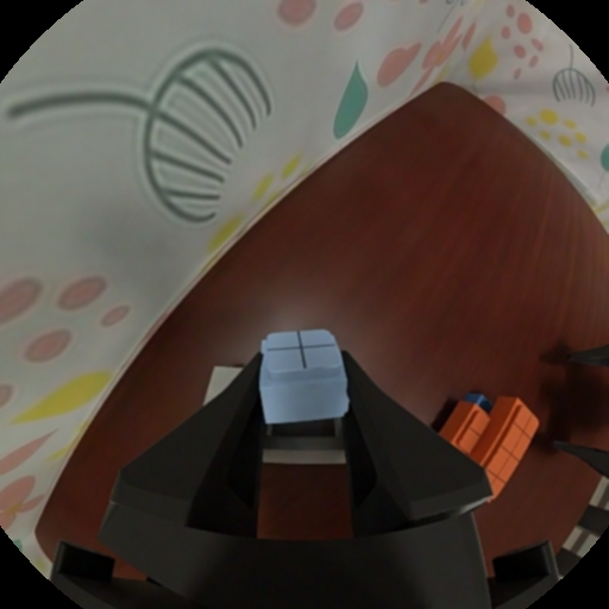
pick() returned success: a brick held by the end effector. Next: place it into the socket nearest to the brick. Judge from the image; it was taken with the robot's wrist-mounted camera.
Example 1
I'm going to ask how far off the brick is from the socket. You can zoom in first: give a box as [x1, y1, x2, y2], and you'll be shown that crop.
[220, 340, 400, 520]
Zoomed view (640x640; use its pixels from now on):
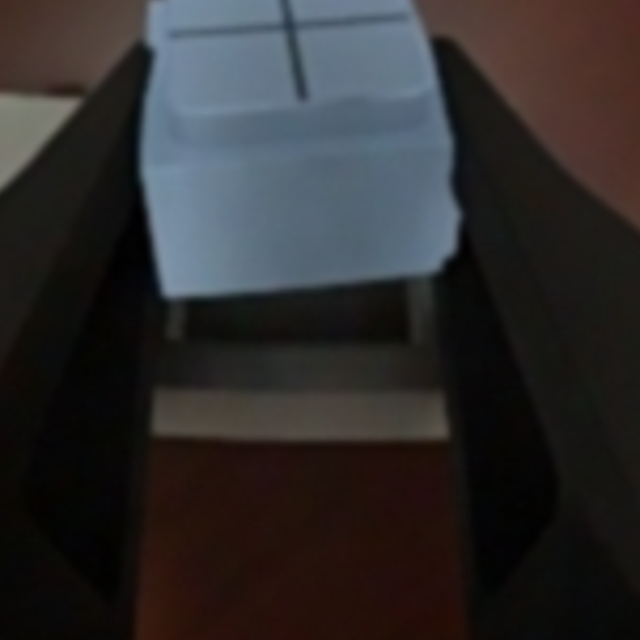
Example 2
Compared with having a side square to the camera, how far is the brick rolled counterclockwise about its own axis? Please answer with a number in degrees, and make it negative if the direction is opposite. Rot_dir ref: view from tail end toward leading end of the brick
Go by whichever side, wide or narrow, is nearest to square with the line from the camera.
5
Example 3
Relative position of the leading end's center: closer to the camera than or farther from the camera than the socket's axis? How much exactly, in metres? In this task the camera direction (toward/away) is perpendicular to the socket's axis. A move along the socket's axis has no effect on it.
Closer, 0.0029 m
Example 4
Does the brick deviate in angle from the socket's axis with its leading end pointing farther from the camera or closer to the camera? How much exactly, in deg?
Closer, 15°
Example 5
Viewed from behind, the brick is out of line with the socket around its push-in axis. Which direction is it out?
Counterclockwise
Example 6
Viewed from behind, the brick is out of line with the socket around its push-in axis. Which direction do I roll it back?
Clockwise
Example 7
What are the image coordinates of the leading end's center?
[294, 190]
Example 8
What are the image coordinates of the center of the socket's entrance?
[296, 235]
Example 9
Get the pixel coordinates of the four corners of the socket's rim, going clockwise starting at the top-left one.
[188, 137], [409, 140], [423, 342], [166, 338]
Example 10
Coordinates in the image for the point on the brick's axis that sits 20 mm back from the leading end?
[290, 57]
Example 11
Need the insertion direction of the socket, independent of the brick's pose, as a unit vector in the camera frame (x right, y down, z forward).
[0.01, 0.78, 0.62]
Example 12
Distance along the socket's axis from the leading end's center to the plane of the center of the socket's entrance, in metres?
0.0167 m
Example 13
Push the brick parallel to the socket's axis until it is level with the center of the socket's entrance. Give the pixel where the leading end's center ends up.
[295, 253]
